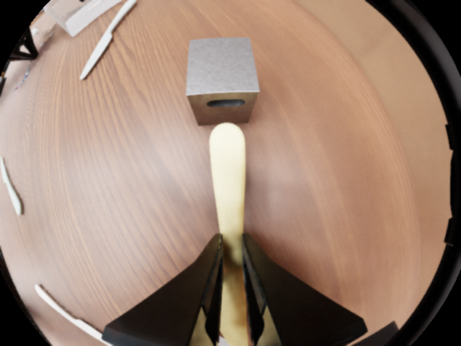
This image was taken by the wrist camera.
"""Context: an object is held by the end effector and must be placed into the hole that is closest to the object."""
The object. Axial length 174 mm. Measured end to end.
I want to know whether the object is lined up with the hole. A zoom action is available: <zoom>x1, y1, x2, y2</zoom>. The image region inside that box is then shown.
<zoom>110, 40, 320, 250</zoom>
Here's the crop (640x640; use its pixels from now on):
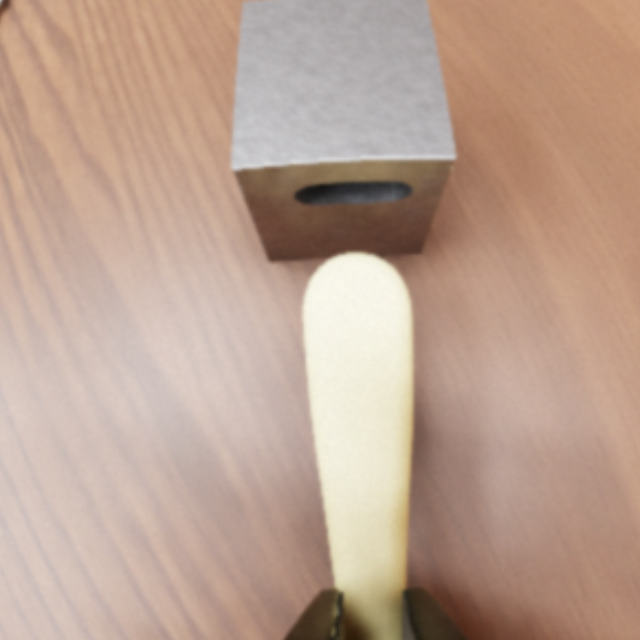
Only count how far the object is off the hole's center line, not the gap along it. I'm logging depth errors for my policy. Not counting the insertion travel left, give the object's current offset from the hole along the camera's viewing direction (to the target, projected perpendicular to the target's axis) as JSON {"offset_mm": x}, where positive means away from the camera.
{"offset_mm": 12.9}
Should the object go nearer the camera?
Yes
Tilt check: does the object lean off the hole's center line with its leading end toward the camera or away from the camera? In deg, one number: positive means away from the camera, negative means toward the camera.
3.9
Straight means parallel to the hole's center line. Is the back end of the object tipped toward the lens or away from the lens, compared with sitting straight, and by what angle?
Toward the lens, 3.9°
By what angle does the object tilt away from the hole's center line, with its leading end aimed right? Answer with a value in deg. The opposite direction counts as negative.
0.6
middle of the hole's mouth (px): [353, 193]
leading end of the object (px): [354, 254]
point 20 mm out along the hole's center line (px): [360, 287]
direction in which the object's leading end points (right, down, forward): [-0.06, -0.98, 0.16]
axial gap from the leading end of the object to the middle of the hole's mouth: 8.2 mm
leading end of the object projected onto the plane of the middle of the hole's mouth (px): [351, 221]
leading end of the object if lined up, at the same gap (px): [356, 229]
